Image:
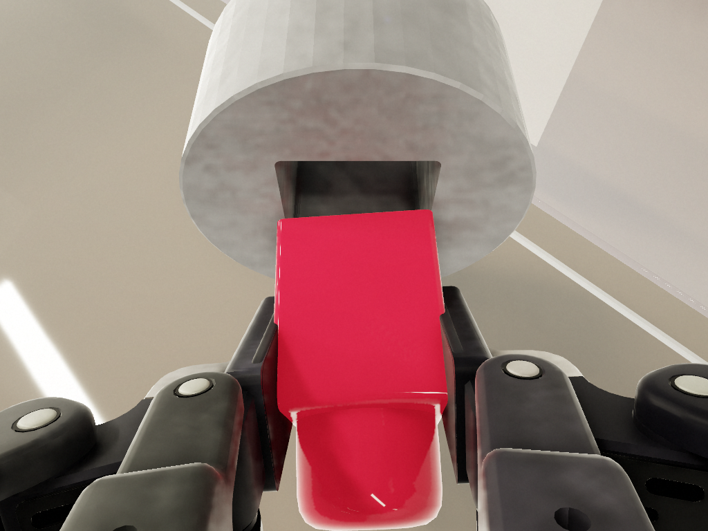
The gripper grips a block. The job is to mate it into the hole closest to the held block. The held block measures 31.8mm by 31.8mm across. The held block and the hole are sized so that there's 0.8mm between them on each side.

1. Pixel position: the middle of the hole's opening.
[357, 212]

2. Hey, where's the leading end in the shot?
[358, 249]

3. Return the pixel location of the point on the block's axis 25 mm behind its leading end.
[363, 355]

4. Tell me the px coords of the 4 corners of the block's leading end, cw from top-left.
[276, 218], [433, 208], [423, 274], [300, 282]

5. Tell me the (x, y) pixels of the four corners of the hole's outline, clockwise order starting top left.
[273, 161], [442, 160], [422, 252], [291, 252]

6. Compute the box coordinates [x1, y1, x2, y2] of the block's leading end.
[276, 208, 433, 282]

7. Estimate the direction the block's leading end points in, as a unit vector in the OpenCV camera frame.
[-0.04, -0.90, 0.44]

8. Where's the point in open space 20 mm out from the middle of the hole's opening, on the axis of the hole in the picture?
[357, 290]

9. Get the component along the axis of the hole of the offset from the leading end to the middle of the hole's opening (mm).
6.1

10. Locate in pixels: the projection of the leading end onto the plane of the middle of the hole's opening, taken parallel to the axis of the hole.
[358, 228]

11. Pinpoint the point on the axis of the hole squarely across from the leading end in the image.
[357, 234]

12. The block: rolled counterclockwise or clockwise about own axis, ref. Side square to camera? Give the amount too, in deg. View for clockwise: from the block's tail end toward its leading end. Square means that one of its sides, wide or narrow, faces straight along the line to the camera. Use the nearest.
2 degrees counterclockwise

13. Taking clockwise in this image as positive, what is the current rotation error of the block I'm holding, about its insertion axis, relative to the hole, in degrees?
-4°

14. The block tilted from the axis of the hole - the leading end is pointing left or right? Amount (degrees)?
2 degrees left

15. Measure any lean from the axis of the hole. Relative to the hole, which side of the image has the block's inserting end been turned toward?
Left

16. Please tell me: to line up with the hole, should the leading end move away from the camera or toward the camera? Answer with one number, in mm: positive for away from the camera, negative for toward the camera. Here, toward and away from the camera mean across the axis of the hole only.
-6.2

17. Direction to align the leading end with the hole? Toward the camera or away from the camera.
toward

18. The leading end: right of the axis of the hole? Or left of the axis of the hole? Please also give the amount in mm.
0.2 mm right

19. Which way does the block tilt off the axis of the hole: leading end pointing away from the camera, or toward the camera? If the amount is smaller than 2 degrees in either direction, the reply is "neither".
toward

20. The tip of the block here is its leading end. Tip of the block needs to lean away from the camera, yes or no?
Yes
